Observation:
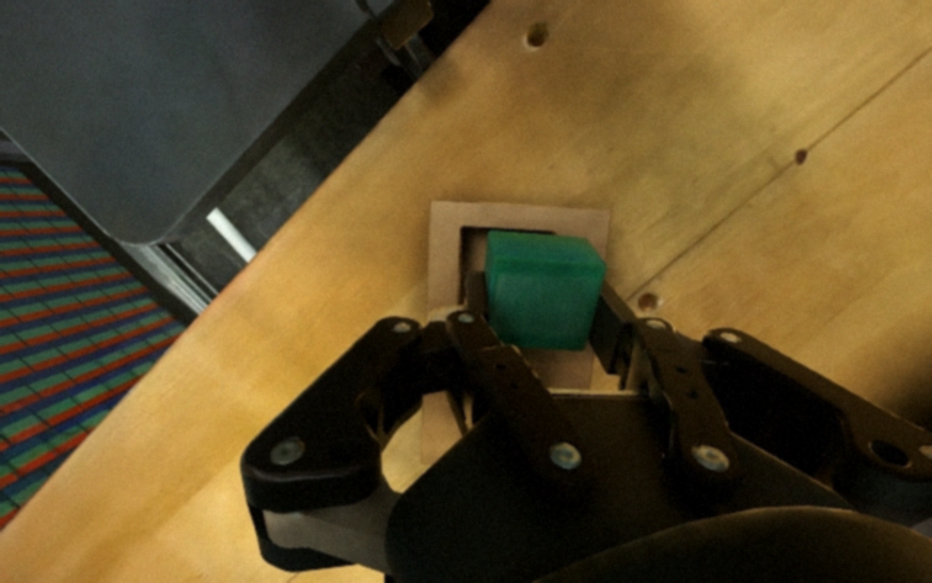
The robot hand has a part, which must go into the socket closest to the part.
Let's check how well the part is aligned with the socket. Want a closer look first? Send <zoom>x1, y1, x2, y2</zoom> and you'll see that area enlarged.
<zoom>380, 120, 640, 380</zoom>
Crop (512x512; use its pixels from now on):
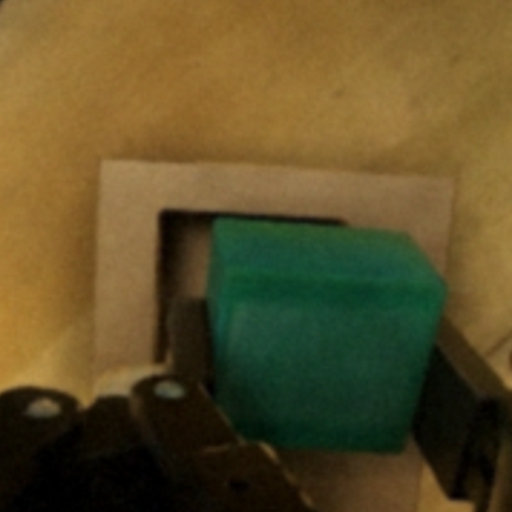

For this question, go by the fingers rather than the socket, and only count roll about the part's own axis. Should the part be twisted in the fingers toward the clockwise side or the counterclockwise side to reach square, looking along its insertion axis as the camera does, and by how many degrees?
the counterclockwise side, 2 degrees

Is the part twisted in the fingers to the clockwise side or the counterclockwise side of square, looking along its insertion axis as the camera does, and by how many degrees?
the clockwise side, 2 degrees

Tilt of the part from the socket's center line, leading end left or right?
Left

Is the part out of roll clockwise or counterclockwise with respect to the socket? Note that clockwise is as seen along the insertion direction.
Clockwise

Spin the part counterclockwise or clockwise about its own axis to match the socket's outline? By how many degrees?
Counterclockwise, 2°

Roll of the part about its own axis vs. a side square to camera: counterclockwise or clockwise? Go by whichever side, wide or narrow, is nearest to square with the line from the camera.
Clockwise

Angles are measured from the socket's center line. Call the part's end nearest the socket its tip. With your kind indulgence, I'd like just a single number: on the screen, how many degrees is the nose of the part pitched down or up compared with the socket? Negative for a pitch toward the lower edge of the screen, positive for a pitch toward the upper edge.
+16°
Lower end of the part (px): [297, 305]
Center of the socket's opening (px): [246, 302]
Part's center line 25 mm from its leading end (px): [320, 365]
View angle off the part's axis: 28°

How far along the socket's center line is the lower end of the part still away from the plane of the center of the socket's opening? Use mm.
Can't tell exactly from nearly end-on: about 1 to 20 mm. A side view would settle it.
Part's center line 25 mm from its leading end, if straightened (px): [309, 328]
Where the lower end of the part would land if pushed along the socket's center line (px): [293, 297]
